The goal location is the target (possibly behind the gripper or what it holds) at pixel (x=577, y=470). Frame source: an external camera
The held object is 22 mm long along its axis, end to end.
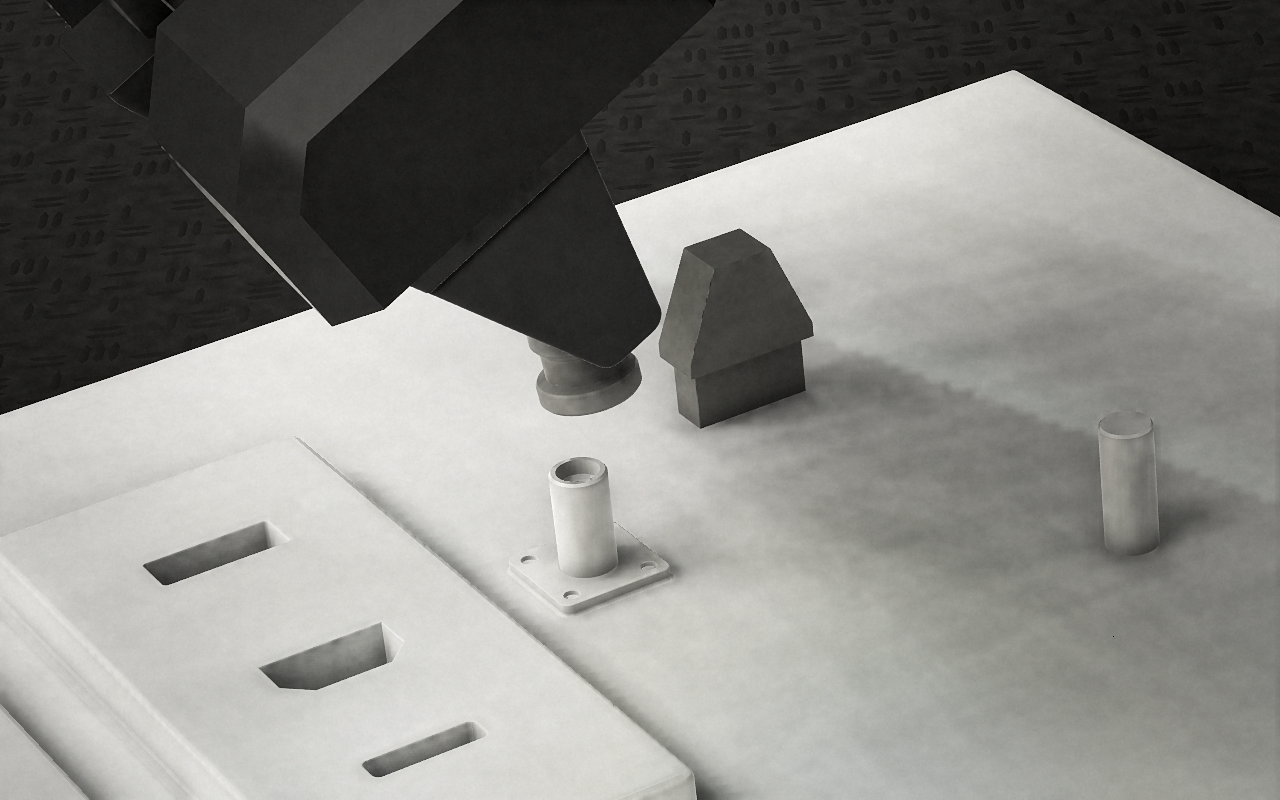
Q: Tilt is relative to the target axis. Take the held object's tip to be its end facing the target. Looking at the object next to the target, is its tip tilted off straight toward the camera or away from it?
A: Its tip is tilted off toward the camera.

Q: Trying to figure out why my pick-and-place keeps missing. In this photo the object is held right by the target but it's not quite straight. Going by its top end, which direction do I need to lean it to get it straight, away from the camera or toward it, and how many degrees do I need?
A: Toward the camera, 2°

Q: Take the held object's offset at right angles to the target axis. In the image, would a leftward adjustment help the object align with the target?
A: Yes

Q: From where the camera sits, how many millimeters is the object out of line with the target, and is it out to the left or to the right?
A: 3.2 mm, to the right

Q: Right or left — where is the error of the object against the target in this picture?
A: Right

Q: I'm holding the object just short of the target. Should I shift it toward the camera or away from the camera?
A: I should shift it toward the camera.

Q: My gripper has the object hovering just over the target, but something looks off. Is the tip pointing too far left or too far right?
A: Too far right.

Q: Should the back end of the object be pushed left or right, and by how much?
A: Right, 7°
